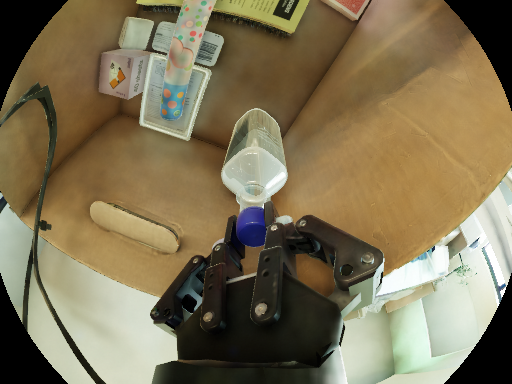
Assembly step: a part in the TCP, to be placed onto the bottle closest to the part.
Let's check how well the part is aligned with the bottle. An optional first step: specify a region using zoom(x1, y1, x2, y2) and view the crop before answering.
zoom(220, 170, 320, 270)
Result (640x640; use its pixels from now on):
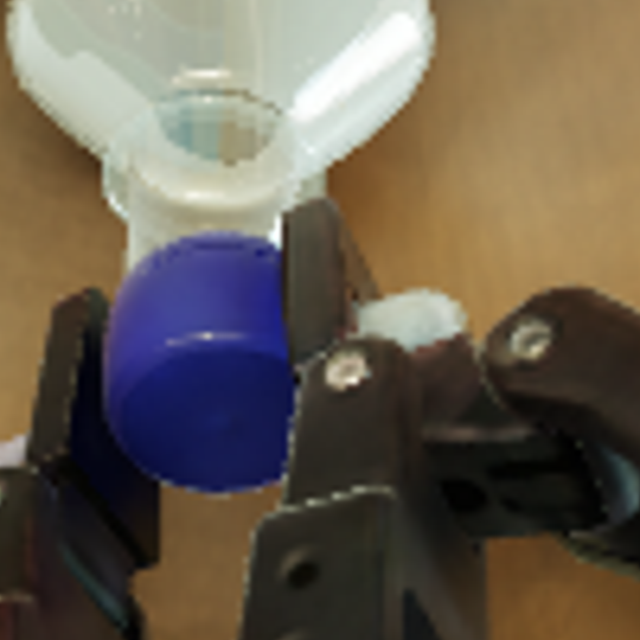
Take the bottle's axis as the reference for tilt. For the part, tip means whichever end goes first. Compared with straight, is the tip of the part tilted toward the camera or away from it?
The tip is tilted 13° away from the camera.
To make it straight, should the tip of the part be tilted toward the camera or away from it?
The tip should be tilted 13° toward the camera.
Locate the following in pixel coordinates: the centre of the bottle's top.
(207, 275)
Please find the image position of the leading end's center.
(217, 311)
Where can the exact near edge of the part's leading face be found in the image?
(220, 226)
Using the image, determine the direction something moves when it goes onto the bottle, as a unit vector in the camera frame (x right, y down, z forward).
[0.03, -0.70, 0.71]
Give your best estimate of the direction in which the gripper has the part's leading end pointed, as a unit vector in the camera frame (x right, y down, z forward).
[-0.04, -0.53, 0.85]
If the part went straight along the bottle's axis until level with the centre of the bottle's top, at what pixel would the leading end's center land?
(219, 276)
